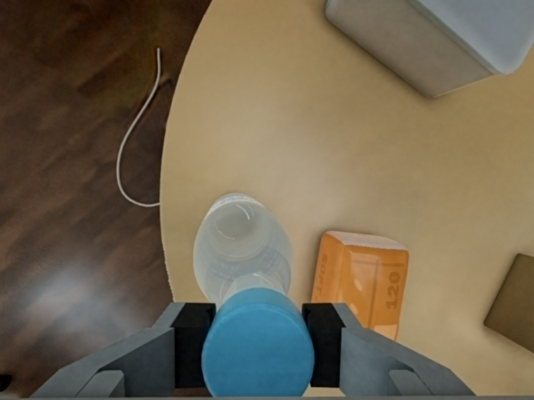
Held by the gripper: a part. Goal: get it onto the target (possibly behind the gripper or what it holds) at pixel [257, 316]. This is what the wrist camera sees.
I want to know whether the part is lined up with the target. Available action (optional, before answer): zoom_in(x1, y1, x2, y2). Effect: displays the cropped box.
zoom_in(180, 260, 320, 400)
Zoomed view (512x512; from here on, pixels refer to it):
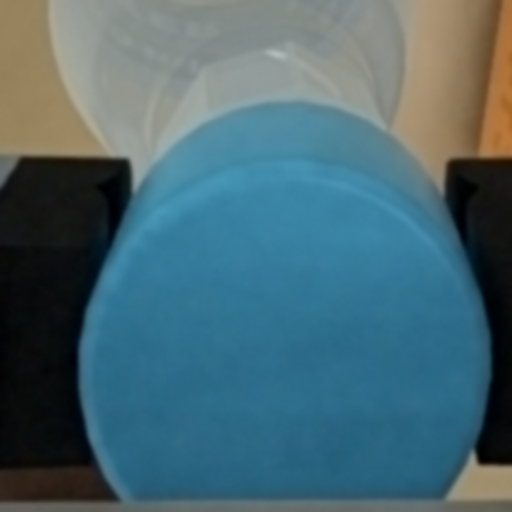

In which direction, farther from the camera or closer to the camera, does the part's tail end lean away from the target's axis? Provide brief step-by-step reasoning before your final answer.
Leading end at (287, 267)
10 mm back along its center line: (286, 334)
If it were straight, that would be at (303, 346)
The difference has a component of 14.7 px closer to the camera
At about 11.67 px/mm, that's 14.7 / 11.67 = 1.3 mm
Its tail end leans asin(1.3 / 10) = 7° that way, so its leading end points farther from the camera
Answer: Closer

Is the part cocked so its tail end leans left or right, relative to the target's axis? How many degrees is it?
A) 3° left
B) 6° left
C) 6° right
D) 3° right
B

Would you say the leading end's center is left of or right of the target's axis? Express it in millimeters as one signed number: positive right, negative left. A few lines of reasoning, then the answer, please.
Leading end at (287, 267), target at (283, 205)
Gap along the axis ≈ 9.3 mm
Pushed straight on, it lands at (275, 209)
Its miss has a component of 8.5 px left
Scale that way ≈ 10.06 px/mm
Offset = 8.5 / 10.06 = 0.8 mm
Answer: -0.8

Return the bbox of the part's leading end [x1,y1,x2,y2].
[115, 96, 457, 439]

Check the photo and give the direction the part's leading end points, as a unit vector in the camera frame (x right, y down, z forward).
[-0.03, 0.02, 1.00]

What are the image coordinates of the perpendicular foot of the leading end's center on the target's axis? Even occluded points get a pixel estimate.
(296, 262)
